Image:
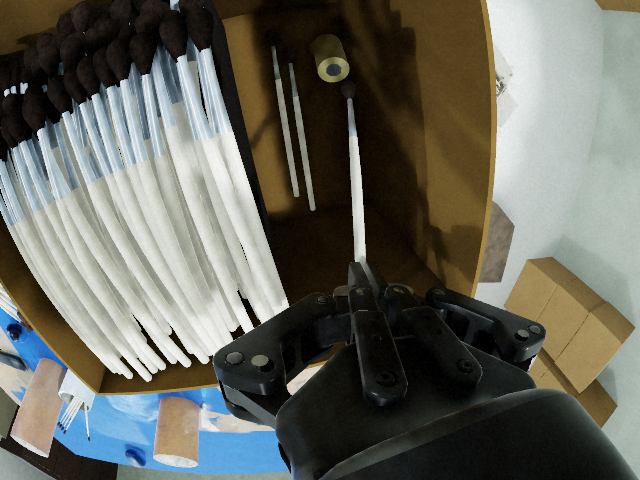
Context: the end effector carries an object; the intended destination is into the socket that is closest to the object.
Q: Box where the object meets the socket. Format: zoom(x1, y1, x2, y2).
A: zoom(290, 10, 390, 110)
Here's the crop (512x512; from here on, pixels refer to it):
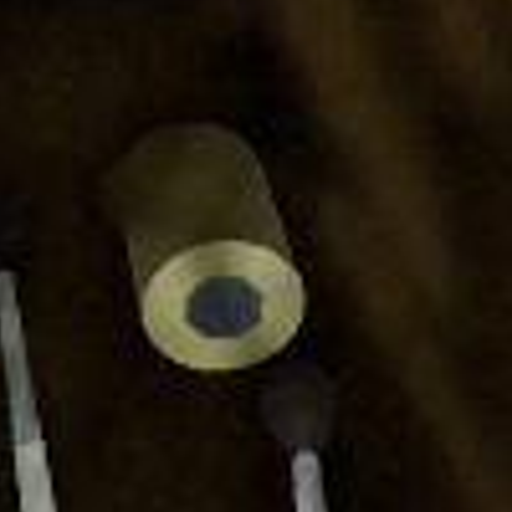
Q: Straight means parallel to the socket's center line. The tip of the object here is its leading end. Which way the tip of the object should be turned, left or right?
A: It should be turned to the left.
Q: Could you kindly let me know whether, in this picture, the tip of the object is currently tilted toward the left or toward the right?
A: The tip is tilted toward the right.
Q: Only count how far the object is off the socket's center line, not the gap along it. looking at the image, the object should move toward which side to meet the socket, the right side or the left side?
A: the left side
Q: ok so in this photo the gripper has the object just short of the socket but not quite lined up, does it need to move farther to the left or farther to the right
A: farther to the left
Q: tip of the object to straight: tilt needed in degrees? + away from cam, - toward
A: +8°
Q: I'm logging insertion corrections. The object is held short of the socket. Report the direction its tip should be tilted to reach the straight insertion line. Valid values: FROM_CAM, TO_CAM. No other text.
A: FROM_CAM
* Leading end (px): (297, 373)
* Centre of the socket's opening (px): (223, 307)
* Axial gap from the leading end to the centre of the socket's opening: 23.8 mm
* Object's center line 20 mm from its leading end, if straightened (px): (319, 445)
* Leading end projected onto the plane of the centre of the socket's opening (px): (274, 298)
